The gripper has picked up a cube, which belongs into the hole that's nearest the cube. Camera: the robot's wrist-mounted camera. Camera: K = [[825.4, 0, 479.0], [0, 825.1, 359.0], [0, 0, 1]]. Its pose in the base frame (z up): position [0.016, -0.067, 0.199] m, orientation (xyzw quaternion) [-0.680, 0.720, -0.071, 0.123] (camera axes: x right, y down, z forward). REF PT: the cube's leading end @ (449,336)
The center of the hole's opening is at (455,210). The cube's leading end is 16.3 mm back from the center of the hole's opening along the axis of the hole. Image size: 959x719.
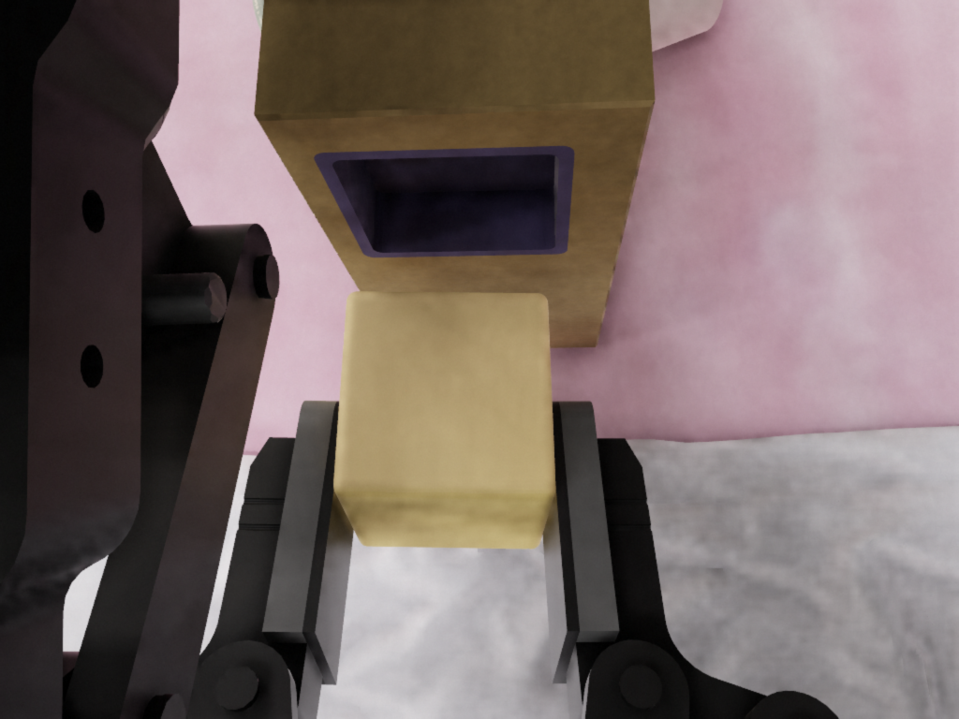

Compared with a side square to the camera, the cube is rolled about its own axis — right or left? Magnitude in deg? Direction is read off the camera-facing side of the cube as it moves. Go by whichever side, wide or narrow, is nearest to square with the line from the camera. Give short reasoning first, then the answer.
Across its leading end, its midline runs from (358,335) to (540,336)
Square to the camera, that would run from (358,334) to (540,338)
So it's rolled about 2° left
Final answer: 2° left
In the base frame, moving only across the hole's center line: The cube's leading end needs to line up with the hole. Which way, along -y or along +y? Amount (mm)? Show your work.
Move right ≈ 0.7 mm, along [-0.05, -0.99, -0.12]
Move farther from the camera ≈ -15.5 mm, along [0.01, 0.12, -0.99]
y: 0.7 × -0.99 + -15.5 × 0.12 = -2.6 mm
Final answer: 2.6 mm -y
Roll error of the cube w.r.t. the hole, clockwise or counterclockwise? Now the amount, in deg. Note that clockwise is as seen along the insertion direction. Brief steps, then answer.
Across its leading end, its midline runs from (358,335) to (540,336)
Matched to the hole, that would run from (359,339) to (541,333)
So it's rolled about 5° clockwise
Final answer: 5° clockwise
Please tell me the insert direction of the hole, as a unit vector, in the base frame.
[1.00, -0.05, 0.00]
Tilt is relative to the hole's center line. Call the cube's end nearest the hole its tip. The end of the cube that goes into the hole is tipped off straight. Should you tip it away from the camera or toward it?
toward
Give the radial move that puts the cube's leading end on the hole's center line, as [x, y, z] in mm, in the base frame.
[-0.1, -2.5, 15.3]
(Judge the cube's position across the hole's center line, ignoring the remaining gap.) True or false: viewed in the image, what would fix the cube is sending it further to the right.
True
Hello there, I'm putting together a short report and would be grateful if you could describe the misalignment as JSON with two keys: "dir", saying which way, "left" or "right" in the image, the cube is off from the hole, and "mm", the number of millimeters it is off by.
{"dir": "left", "mm": 0.7}
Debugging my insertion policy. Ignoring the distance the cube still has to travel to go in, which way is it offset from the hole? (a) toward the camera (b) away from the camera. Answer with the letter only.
b
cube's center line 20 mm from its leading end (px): (447,446)
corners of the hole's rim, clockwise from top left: (329,160), (559,153), (555,249), (375,253)
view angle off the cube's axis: 63°
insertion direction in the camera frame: [0.00, -0.96, 0.27]
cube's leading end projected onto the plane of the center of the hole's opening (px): (450,248)
